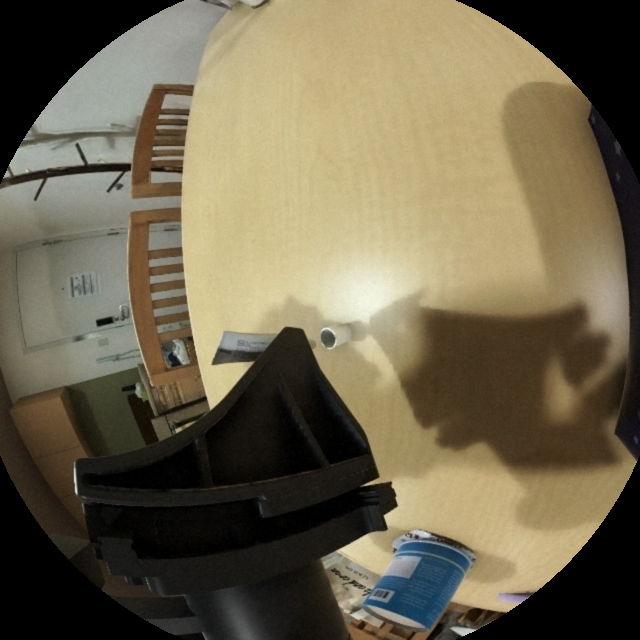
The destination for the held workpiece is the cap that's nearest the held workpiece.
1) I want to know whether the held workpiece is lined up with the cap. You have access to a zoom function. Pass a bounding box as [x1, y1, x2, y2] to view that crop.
[280, 290, 380, 390]
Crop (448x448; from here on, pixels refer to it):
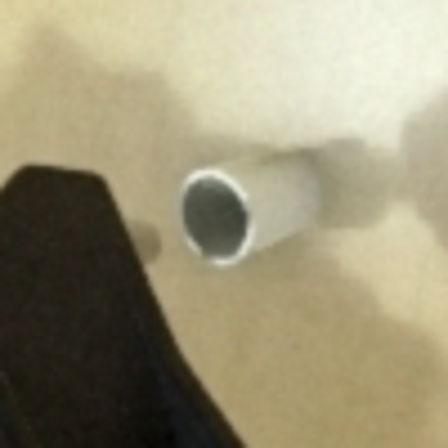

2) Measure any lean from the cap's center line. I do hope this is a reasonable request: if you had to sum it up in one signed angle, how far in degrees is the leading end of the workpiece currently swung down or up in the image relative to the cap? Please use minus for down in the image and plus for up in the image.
-11°

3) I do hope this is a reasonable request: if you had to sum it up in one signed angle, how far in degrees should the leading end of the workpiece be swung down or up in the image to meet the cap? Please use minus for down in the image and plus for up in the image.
+11°
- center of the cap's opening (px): (214, 217)
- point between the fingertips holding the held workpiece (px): (19, 217)
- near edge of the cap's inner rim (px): (244, 206)
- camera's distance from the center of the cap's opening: 16.2 cm
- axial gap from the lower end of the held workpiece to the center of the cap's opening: 14.4 mm
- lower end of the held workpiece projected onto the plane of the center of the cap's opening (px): (212, 219)
